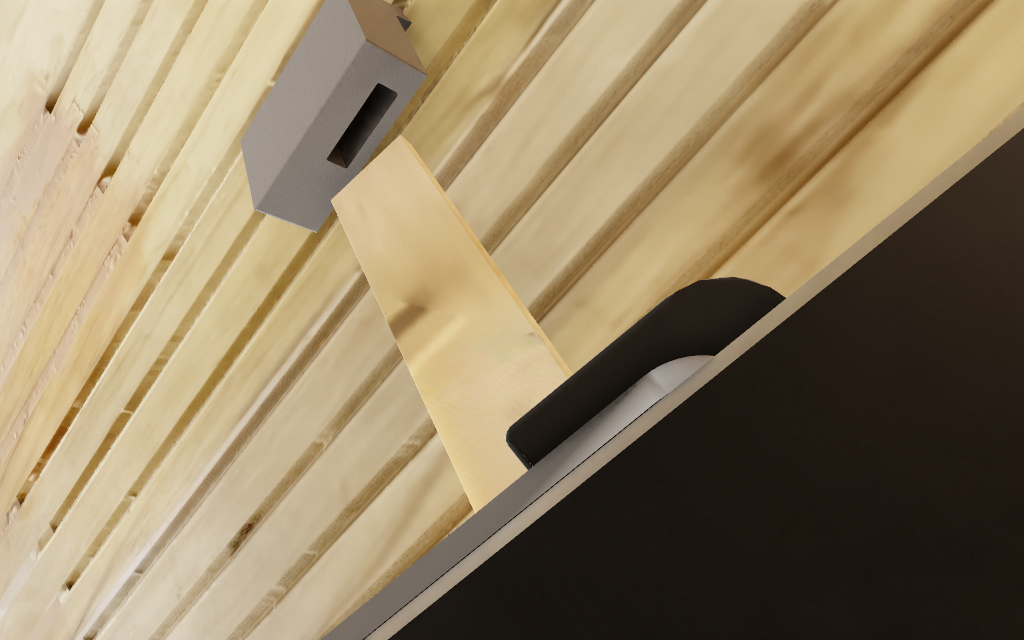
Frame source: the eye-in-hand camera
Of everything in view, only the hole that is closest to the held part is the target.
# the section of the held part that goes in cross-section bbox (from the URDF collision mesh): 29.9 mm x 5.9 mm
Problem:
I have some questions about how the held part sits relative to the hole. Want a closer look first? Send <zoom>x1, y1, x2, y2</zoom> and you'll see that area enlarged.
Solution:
<zoom>70, 0, 550, 480</zoom>
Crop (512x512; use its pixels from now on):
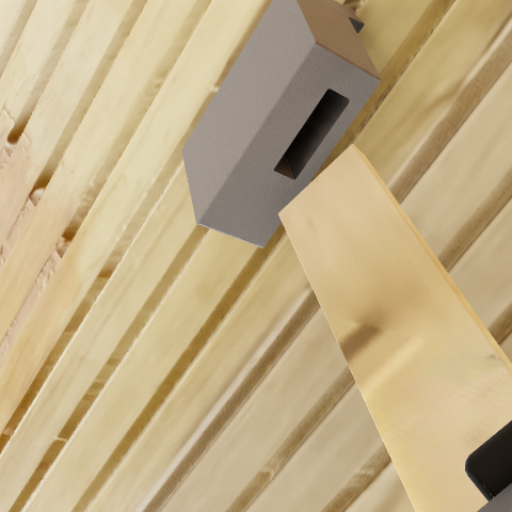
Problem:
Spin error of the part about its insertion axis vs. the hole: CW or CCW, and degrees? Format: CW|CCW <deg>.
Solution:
CW 15
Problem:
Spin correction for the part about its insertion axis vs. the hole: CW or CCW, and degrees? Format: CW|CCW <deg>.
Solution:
CCW 15
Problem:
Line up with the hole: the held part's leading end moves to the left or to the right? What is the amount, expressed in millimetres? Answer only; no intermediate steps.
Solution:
right, 2.5 mm
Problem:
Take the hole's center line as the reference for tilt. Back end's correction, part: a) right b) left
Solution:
b
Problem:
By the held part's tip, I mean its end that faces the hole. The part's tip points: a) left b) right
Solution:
a
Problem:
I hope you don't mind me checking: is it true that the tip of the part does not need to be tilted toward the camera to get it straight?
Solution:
No
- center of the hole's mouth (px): (311, 135)
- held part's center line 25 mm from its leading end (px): (344, 225)
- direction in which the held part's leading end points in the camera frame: [-0.38, -0.58, 0.72]
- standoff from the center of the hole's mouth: 23.9 mm
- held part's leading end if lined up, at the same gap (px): (328, 180)
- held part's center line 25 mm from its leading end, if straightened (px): (341, 237)
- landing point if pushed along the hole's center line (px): (304, 139)
